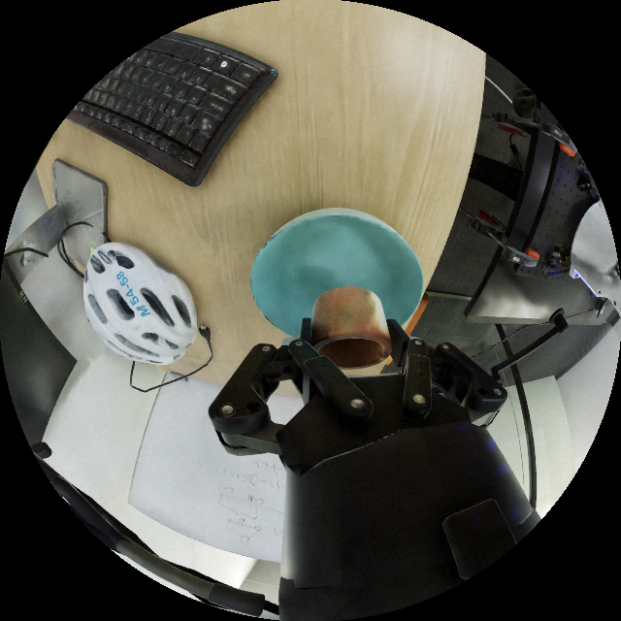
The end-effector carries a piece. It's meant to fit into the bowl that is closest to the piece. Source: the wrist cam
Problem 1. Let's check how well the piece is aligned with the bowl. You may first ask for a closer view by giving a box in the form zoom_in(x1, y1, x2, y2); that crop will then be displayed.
zoom_in(140, 80, 470, 410)
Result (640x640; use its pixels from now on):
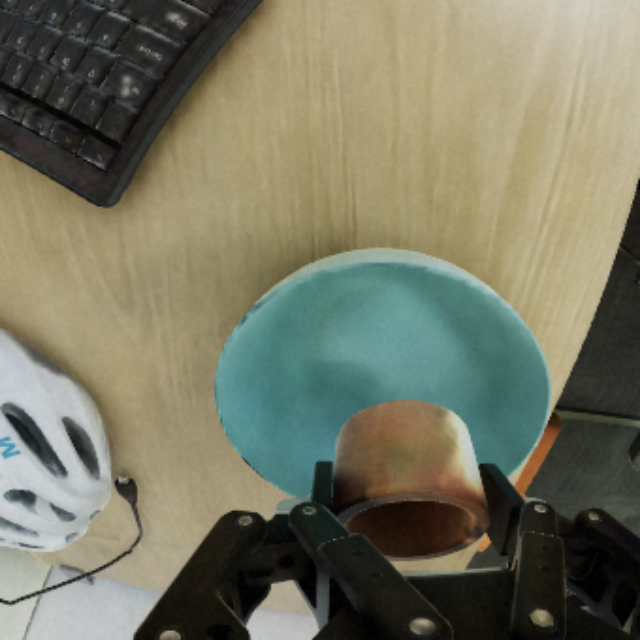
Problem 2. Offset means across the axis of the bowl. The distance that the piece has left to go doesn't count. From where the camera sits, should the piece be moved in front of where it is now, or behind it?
behind
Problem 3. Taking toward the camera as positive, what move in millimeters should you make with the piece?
-10 mm
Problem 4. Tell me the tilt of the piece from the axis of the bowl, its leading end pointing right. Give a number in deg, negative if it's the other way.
-2
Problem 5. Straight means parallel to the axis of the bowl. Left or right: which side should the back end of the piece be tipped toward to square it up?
Left
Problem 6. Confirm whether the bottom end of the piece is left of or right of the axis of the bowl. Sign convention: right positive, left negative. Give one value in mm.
9
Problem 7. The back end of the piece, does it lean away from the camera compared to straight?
Yes
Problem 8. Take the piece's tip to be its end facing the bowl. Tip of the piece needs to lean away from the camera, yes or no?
Yes
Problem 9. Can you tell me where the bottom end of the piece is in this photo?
x=402, y=442
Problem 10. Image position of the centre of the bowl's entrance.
x=383, y=424
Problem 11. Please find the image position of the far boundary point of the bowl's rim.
x=385, y=516
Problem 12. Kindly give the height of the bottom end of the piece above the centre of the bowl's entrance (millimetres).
22 mm
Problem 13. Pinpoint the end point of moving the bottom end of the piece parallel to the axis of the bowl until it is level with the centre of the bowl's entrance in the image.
x=401, y=408
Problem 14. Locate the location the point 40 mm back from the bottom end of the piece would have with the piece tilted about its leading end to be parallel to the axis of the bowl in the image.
x=404, y=518
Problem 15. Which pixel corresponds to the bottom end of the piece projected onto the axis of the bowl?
x=382, y=457
